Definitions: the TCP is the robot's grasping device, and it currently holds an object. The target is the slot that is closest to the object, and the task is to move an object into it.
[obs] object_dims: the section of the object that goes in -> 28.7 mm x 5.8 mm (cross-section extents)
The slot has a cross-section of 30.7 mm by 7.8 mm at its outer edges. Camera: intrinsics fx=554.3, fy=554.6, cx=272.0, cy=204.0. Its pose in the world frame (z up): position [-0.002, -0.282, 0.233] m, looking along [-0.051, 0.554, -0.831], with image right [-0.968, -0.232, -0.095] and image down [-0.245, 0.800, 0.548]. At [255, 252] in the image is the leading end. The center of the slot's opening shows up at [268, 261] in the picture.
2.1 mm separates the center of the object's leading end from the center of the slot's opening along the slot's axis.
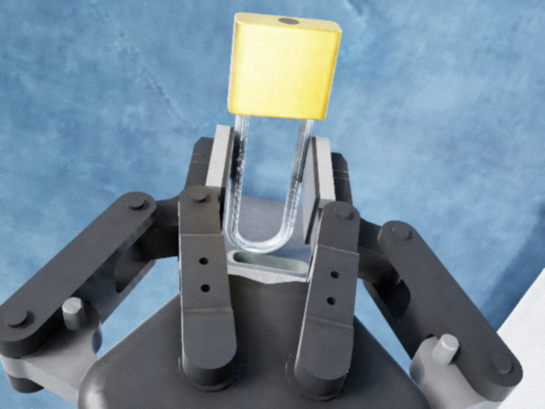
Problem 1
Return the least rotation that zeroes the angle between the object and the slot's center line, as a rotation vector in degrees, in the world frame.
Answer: [0, 0, -1]
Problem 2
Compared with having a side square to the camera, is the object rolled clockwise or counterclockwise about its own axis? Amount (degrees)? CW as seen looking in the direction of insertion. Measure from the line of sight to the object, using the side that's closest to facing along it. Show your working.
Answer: Across its leading end, its midline runs from [241, 252] to [269, 253]
Square to the camera, that would run from [241, 250] to [269, 254]
So it's rolled about 9° counterclockwise
=> counterclockwise, 9°
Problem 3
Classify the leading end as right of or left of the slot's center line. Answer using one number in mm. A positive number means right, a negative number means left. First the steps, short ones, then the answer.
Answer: Leading end at [255, 252], slot at [268, 261]
Gap along the axis ≈ 2.1 mm
Pushed straight in, it lands at [255, 256]
Its miss has a component of 13.5 px left
Scale that way ≈ 2.31 px/mm
Offset = 13.5 / 2.31 = 5.8 mm
=> -5.8
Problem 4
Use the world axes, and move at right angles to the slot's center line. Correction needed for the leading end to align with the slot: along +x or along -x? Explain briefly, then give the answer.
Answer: Move right ≈ 5.8 mm, along [-0.99, -0.10, -0.01]
Move farther from the camera ≈ -1.8 mm, along [0.01, 0.00, -1.00]
x: 5.8 × -0.99 + -1.8 × 0.01 = -5.8 mm
=> -x
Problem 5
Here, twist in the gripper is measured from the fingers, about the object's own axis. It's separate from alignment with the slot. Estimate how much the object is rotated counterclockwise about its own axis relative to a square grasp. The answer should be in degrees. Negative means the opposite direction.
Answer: 6
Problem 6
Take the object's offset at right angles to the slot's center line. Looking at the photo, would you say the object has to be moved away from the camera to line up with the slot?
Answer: No
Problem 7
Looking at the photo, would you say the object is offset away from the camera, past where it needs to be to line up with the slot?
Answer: Yes
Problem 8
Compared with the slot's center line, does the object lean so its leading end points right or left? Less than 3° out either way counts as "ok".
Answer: ok
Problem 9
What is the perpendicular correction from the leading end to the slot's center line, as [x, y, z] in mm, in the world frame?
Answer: [-5.8, -0.6, 1.8]
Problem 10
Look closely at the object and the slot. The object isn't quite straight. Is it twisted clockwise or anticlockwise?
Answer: anticlockwise
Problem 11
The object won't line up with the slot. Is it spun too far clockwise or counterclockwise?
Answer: It's spun 11° too far counterclockwise.
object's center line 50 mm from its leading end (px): [269, 151]
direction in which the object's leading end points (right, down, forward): [-0.12, 0.83, 0.55]
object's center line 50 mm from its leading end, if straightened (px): [271, 151]
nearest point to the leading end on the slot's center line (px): [268, 257]
